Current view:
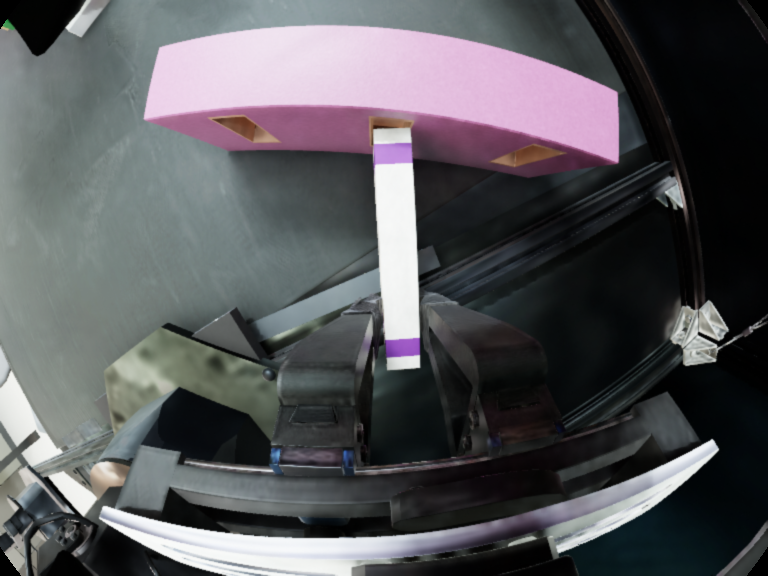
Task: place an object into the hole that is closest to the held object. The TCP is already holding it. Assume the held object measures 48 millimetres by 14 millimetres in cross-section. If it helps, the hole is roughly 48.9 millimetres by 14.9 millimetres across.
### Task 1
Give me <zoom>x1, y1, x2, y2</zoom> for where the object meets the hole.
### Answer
<zoom>190, 70, 500, 380</zoom>
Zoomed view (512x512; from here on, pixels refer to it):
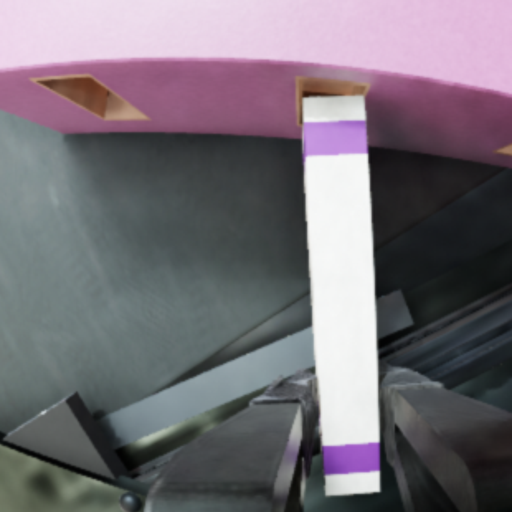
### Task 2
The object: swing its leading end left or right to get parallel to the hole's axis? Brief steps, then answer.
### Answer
Leading end at (328, 118)
50 mm back along its center line: (338, 300)
If it were straight, that would be at (311, 300)
The difference has a component of 27.0 px right
At about 3.67 px/mm, that's 27.0 / 3.67 = 7.4 mm
Its rear end leans asin(7.4 / 50) = 9° that way, so its leading end points left
Answer: right
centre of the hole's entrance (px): (327, 108)
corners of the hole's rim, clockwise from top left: (298, 79), (366, 86), (347, 129), (299, 124)
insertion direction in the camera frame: [0.09, -0.97, -0.23]
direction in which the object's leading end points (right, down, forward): [-0.06, -0.97, -0.23]
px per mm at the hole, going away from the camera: 0.9
